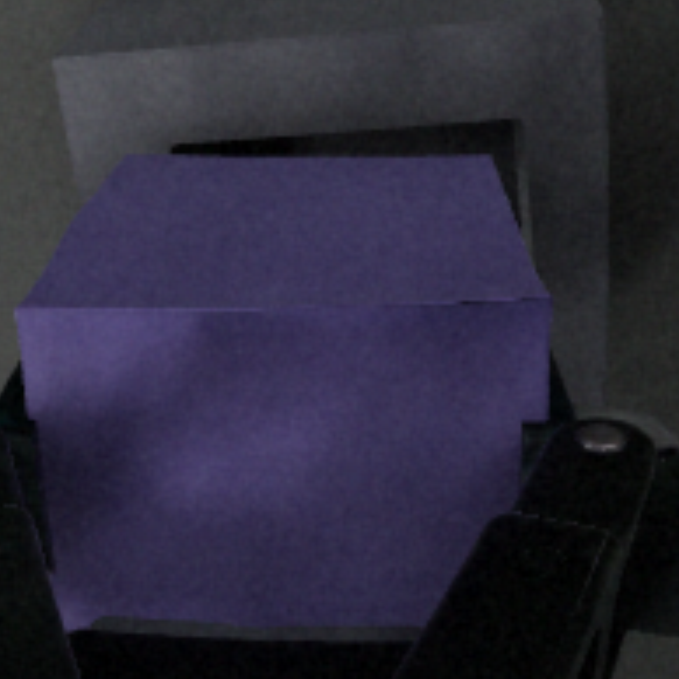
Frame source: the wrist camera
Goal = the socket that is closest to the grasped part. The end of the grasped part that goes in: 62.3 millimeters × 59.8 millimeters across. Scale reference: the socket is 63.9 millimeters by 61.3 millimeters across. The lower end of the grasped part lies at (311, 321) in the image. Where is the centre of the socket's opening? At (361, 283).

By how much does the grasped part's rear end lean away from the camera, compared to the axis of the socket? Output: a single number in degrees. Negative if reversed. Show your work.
If it were straight, the grasped part would be seen about 32° from end-on
It's seen about 24° from end-on
Its rear end leans 32 - 24 = 8° towards the camera, so its leading end points away from the camera
Final answer: -8
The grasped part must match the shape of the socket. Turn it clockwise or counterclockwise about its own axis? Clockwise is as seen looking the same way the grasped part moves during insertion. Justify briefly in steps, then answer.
Across its leading end, its midline runs from (132, 317) to (492, 321)
Matched to the socket, that would run from (134, 332) to (492, 306)
So it's rolled about 5° clockwise
Final answer: counterclockwise
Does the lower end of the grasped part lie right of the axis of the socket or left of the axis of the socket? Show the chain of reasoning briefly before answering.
Leading end at (311, 321), socket at (361, 283)
Gap along the axis ≈ 18.0 mm
Pushed straight in, it lands at (319, 269)
Its miss has a component of 43.9 px left
Scale that way ≈ 5.49 px/mm
Offset = 43.9 / 5.49 = 8.0 mm
Final answer: left
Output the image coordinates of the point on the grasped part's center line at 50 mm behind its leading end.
(290, 474)
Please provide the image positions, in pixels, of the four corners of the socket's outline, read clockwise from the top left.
(167, 144), (532, 116), (541, 406), (219, 424)
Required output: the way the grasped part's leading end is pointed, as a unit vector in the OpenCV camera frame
[0.05, -0.17, 0.98]
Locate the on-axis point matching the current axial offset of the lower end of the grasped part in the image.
(357, 336)
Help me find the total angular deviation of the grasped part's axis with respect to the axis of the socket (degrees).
9°
